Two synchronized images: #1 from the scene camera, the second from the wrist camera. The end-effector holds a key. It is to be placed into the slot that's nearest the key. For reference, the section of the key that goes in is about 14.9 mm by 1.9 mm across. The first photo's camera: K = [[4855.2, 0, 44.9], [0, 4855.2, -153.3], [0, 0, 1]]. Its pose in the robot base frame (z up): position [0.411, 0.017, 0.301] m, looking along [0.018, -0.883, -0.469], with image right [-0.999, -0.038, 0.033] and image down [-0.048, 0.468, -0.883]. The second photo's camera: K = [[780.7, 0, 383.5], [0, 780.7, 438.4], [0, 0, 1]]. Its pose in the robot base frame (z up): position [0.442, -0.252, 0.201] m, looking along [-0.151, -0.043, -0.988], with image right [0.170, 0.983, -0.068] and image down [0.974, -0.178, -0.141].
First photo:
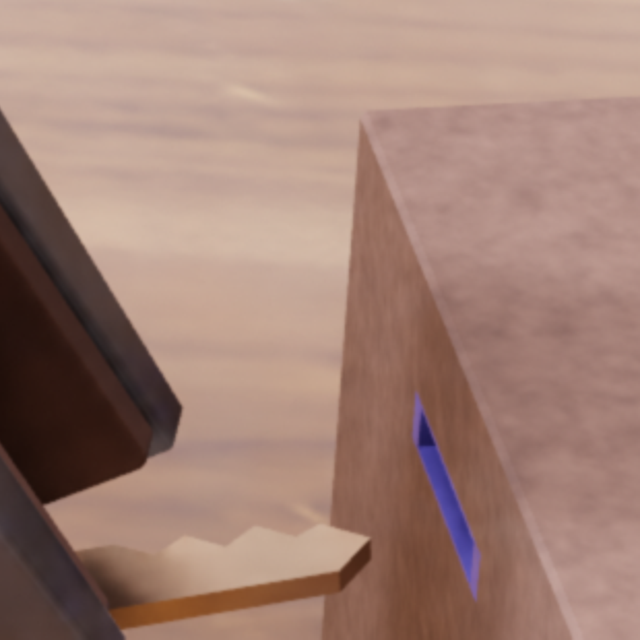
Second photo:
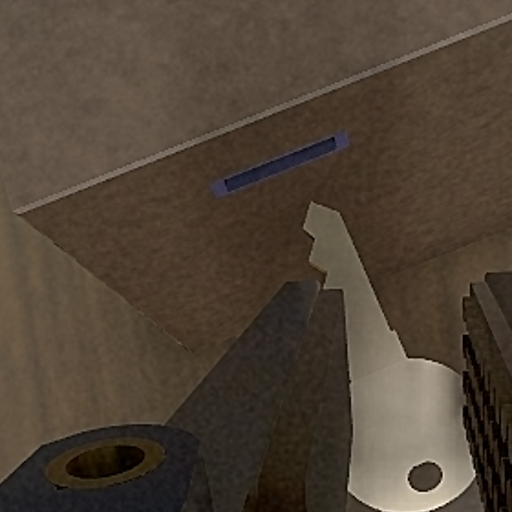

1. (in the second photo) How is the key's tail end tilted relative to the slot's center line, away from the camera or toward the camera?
Away
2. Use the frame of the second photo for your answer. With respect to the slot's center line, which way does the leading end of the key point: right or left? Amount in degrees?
Left, 1°
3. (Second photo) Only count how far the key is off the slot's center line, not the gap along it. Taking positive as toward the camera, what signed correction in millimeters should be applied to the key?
+3 mm
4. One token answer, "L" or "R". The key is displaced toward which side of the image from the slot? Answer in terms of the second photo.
R
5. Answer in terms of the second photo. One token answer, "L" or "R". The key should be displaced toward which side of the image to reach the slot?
L
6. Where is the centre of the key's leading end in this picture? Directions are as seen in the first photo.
(371, 550)
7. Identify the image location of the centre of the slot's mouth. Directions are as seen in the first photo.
(445, 494)
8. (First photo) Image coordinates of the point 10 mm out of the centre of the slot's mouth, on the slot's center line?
(306, 503)
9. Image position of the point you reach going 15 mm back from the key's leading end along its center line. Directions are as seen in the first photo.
(161, 582)
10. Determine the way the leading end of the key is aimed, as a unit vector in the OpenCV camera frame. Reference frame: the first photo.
[0.98, -0.13, 0.12]
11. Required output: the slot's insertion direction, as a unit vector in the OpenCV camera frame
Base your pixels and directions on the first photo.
[0.99, -0.04, 0.15]
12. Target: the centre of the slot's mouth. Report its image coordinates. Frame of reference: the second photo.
(280, 164)
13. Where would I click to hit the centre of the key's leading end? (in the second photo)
(312, 203)
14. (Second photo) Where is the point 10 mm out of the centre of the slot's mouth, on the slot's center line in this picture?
(305, 229)
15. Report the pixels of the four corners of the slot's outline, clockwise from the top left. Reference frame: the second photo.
(221, 180), (334, 136), (337, 149), (228, 192)
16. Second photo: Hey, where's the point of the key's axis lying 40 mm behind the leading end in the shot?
(420, 470)
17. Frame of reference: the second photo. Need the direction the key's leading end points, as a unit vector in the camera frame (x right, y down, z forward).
[-0.37, -0.93, 0.06]
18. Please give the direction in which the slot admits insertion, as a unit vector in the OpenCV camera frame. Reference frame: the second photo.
[-0.36, -0.92, 0.16]
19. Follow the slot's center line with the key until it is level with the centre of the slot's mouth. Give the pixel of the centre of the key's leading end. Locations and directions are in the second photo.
(299, 168)
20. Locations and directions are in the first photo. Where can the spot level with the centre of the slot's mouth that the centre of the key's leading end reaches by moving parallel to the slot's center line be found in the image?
(449, 544)
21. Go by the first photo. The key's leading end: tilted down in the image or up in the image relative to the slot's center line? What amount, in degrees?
Up, 5°
